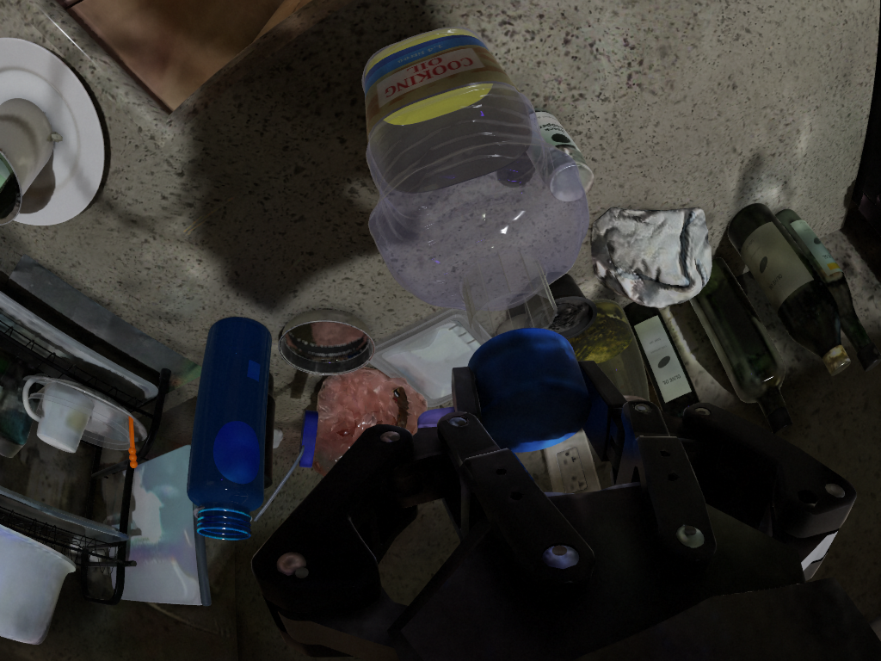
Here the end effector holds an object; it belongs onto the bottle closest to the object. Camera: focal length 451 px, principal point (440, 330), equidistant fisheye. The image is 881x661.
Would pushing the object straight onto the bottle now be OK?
No. Tilt the object's rear end 8.9 degrees away from the camera, pivoting on its leading end. Move the object 2.4 mm right. Then guide it straight on.
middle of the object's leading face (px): (520, 364)
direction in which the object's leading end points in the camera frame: [-0.07, -0.71, 0.70]
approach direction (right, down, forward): [-0.13, -0.80, 0.59]
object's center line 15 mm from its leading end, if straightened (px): (529, 399)
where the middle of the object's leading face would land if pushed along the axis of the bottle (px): (508, 322)
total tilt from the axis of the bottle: 8.9 degrees
